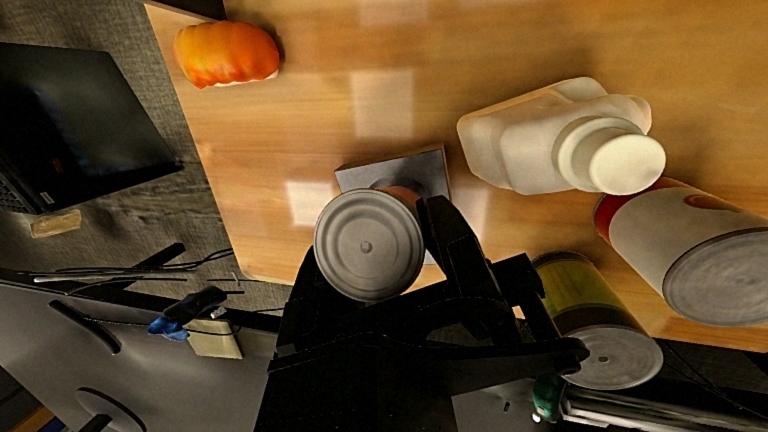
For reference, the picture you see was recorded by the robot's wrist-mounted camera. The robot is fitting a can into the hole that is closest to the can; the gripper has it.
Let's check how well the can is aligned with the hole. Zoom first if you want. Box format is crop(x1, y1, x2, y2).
crop(300, 150, 560, 410)
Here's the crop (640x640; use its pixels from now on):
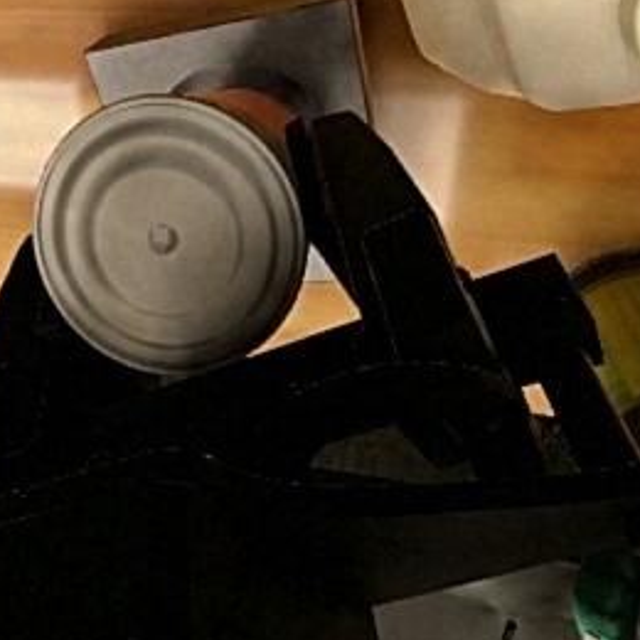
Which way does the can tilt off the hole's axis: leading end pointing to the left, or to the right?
Right
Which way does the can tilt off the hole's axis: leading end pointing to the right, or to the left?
Right
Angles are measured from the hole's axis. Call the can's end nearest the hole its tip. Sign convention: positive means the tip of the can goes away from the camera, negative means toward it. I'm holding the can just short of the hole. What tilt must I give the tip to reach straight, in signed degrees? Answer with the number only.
-17
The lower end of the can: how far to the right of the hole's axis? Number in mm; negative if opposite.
2.1
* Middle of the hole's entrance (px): (240, 152)
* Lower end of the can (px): (240, 176)
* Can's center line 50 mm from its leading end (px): (181, 223)
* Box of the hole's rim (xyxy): [152, 62, 335, 231]
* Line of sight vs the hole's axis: 27°
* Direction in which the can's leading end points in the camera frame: [0.25, -0.13, 0.96]
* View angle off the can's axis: 14°
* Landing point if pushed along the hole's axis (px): (246, 159)
